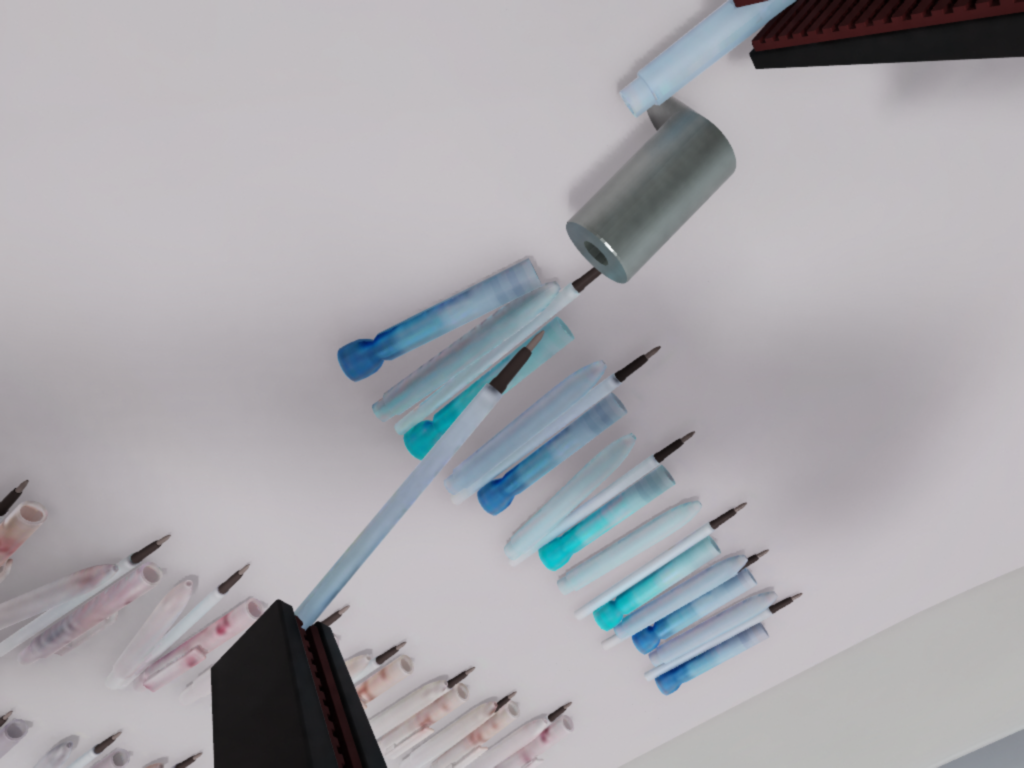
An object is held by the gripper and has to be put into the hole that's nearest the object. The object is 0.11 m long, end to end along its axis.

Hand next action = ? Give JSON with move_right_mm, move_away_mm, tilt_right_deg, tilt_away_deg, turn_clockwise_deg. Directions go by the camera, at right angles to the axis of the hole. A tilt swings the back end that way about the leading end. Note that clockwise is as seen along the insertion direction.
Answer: {"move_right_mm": -4.6, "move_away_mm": 0.7, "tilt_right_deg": -4, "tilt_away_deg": 6, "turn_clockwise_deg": 0}
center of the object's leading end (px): (544, 330)
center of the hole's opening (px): (596, 253)
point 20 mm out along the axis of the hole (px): (545, 305)
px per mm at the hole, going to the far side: 1.0
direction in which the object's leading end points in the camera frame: [0.63, -0.76, 0.16]
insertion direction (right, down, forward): [0.70, -0.71, 0.05]
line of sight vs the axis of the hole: 73.9°
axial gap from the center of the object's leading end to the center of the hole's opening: 25 mm
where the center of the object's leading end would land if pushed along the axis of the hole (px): (608, 264)
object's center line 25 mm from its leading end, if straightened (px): (479, 396)
